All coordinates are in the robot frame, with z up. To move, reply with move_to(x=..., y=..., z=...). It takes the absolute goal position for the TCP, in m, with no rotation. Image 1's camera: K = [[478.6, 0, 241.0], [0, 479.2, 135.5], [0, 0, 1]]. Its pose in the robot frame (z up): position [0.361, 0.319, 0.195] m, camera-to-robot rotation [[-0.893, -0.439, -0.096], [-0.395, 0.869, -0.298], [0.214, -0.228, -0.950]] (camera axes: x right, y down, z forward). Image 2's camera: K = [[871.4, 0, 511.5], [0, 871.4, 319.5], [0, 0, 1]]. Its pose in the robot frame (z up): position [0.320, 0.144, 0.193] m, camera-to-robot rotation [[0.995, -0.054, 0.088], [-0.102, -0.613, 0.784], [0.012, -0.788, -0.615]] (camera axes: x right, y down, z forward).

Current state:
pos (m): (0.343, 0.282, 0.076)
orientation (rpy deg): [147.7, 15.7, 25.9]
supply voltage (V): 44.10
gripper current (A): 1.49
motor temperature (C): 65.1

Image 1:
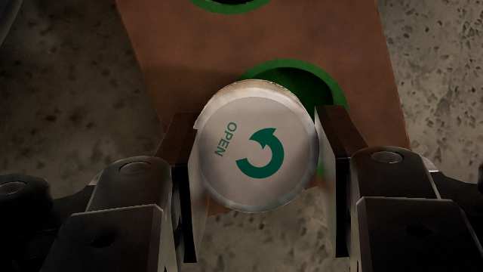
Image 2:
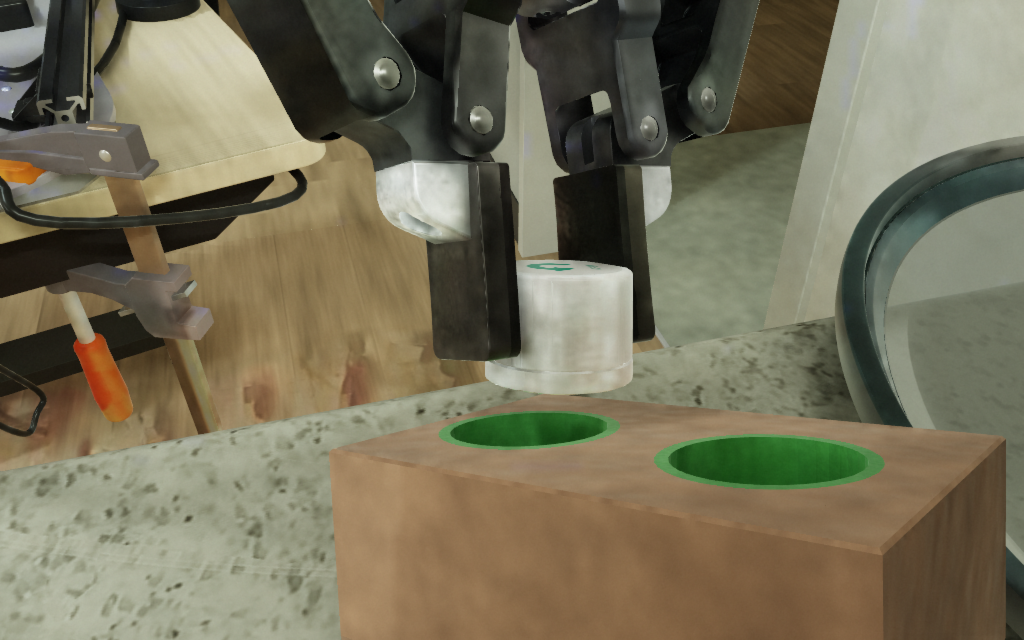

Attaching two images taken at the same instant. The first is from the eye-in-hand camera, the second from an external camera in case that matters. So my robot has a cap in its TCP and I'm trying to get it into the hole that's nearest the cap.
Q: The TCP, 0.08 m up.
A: move_to(x=0.343, y=0.282, z=0.156)
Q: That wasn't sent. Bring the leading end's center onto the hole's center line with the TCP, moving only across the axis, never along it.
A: move_to(x=0.336, y=0.278, z=0.079)
